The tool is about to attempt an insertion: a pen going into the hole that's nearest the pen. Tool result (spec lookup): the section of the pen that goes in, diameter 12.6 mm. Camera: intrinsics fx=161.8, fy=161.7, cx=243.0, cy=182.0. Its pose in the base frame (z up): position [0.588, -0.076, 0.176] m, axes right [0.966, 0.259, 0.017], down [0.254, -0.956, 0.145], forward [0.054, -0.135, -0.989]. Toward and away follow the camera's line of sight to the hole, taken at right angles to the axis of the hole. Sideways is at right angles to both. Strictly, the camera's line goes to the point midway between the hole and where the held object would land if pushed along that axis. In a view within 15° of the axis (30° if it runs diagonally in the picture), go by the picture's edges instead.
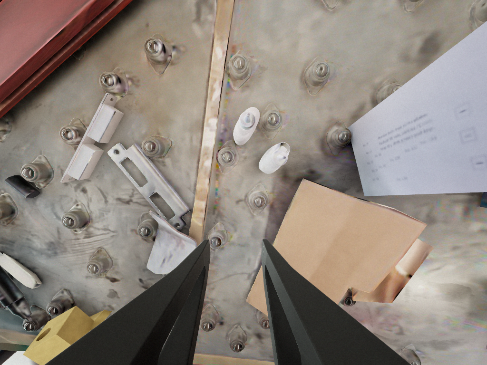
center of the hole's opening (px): [43, 334]
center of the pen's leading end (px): [31, 321]
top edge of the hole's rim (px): [51, 327]
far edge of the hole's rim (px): [42, 332]
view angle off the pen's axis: 85°
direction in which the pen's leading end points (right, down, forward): [0.51, 0.86, 0.10]
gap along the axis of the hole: 22.9 mm
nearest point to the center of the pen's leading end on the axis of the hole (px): [28, 323]
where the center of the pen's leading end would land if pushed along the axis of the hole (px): [46, 331]
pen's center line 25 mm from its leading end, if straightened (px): [13, 308]
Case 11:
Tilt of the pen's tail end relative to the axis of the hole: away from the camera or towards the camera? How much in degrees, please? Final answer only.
13° away
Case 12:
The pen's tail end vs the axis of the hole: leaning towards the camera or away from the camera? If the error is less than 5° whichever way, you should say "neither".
away
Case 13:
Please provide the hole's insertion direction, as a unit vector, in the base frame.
[0.60, -0.77, -0.20]
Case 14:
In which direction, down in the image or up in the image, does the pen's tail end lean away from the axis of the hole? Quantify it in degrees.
9° up
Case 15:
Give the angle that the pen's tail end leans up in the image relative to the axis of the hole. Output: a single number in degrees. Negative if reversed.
+9
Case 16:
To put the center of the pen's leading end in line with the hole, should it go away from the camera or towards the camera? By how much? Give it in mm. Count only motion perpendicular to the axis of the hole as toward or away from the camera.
Can't tell exactly from this view: somewhere between 11.0 mm towards and 3.0 mm away. I'd look again from closer, or from another side.
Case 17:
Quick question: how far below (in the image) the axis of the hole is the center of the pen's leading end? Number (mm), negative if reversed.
-2.3
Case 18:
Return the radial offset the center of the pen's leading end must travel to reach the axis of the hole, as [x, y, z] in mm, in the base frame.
[0.0, -0.6, 2.3]
